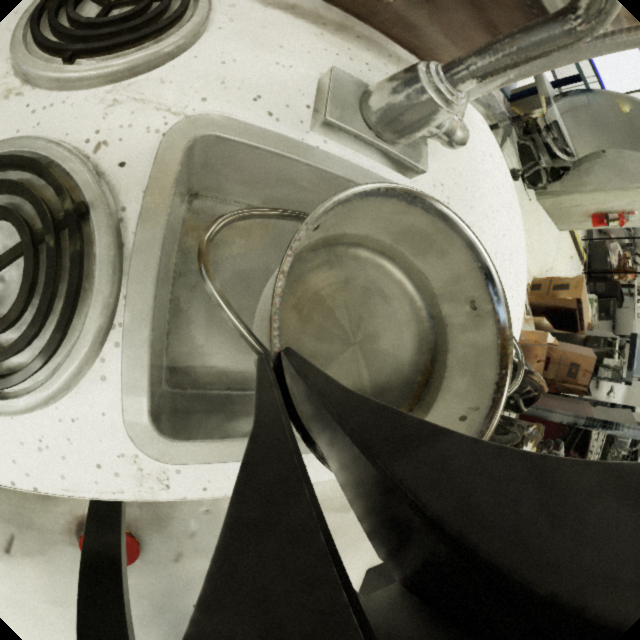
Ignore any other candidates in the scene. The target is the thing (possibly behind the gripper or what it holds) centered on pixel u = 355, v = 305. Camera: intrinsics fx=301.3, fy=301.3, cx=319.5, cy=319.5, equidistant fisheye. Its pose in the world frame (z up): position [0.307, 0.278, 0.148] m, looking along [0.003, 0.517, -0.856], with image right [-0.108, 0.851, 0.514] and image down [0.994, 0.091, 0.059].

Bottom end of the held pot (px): (354, 344)
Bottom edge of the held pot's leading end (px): (351, 437)
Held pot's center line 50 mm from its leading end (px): (414, 335)
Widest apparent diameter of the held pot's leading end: 182 px
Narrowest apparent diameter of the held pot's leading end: 159 px
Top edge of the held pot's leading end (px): (355, 256)
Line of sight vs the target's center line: 38 degrees
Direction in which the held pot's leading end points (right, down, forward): [-0.41, 0.15, 0.90]
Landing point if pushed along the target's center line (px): (341, 341)

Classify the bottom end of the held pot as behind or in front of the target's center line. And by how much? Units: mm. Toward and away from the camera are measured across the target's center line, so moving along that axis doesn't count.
In front, 7.1 mm

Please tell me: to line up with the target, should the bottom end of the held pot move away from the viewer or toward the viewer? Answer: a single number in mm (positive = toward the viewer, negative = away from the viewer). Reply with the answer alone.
-7.1

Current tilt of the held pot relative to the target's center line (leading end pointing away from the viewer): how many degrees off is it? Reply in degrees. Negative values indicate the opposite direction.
8

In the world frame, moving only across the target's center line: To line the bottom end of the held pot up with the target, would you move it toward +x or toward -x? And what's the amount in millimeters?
-x, 22.8 mm

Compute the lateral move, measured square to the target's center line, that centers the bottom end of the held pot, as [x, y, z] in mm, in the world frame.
[-22.8, 7.3, 0.0]

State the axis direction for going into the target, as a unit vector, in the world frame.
[0.00, 0.00, -1.00]

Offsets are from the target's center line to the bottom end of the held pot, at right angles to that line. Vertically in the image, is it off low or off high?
Low

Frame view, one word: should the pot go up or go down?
up

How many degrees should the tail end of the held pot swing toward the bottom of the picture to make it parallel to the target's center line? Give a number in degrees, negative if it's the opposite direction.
11

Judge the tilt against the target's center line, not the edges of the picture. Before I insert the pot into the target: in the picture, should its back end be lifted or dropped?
Dropped
